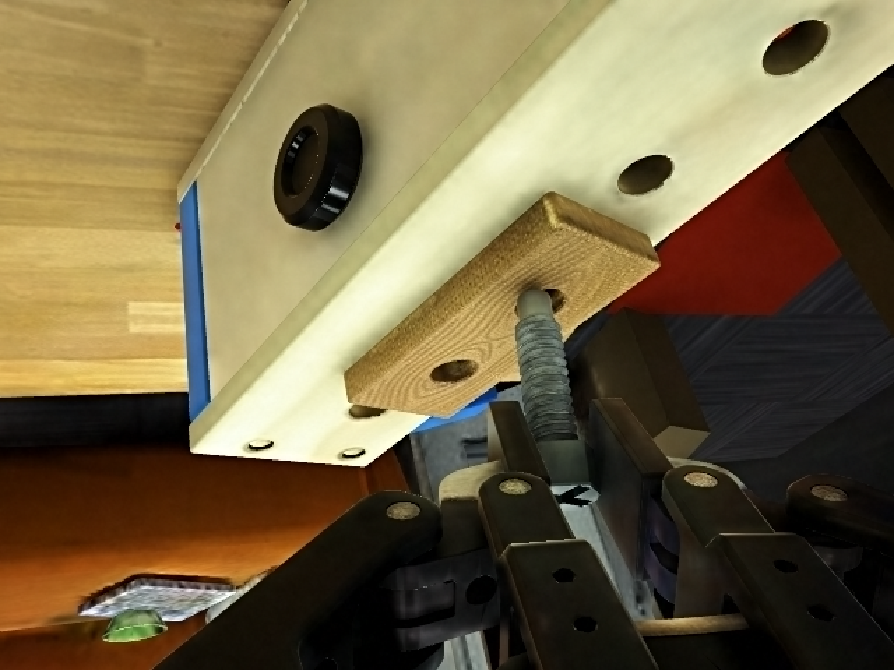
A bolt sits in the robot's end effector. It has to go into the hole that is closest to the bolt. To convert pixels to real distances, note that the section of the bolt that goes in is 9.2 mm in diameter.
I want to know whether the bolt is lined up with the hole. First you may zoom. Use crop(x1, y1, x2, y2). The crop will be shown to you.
crop(420, 180, 660, 420)
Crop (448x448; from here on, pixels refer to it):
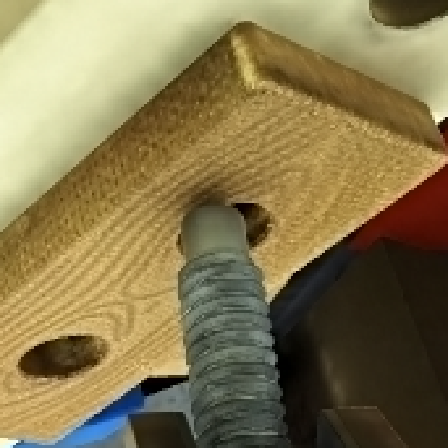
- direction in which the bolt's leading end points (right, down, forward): [-0.05, -0.85, 0.53]
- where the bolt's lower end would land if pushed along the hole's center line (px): [205, 202]
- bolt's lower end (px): [211, 220]
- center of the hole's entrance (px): [225, 232]
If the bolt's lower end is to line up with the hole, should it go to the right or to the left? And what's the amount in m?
right, 0.001 m
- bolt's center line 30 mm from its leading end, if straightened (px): [278, 418]
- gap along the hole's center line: 0.003 m
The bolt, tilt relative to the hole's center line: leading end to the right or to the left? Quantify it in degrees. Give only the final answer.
right, 9 deg
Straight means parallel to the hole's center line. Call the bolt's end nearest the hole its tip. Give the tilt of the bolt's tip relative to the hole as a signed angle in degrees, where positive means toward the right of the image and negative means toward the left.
+9°
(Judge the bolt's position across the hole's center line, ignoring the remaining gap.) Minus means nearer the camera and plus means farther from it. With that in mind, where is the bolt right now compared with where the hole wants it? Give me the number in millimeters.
-9 mm
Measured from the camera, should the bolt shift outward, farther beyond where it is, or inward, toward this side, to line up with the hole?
Outward
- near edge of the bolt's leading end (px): [206, 202]
